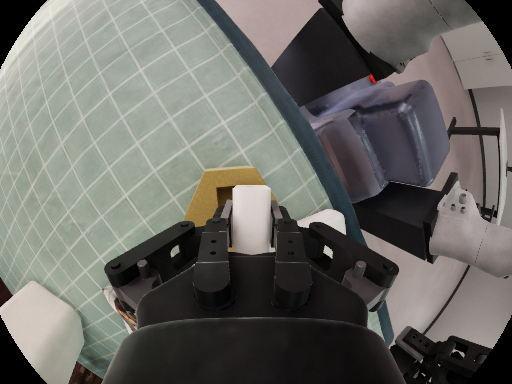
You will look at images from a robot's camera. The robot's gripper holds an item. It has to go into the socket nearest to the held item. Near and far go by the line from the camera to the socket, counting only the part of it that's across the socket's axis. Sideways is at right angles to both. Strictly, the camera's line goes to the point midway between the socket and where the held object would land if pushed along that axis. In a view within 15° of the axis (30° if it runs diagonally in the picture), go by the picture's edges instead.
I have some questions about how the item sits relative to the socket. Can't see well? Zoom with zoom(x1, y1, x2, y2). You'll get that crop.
zoom(210, 130, 330, 250)
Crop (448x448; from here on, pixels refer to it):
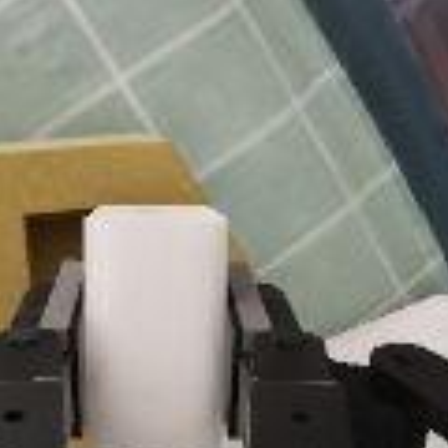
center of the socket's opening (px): (88, 309)
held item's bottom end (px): (155, 306)
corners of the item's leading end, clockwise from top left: (109, 205), (201, 205), (198, 402), (110, 401)
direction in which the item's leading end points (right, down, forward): [-0.02, -0.09, 1.00]
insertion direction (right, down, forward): [-0.23, -0.17, 0.96]
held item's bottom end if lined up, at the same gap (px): (93, 322)
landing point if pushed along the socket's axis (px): (145, 294)
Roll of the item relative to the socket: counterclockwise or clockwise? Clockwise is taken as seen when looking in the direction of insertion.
clockwise
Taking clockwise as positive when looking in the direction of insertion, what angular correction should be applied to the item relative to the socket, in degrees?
-4.4°
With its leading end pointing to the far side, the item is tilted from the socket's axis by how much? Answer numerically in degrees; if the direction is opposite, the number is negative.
10.1
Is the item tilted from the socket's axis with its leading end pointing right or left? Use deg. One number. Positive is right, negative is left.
8.1
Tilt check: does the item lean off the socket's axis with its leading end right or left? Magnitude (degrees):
right, 8.1°
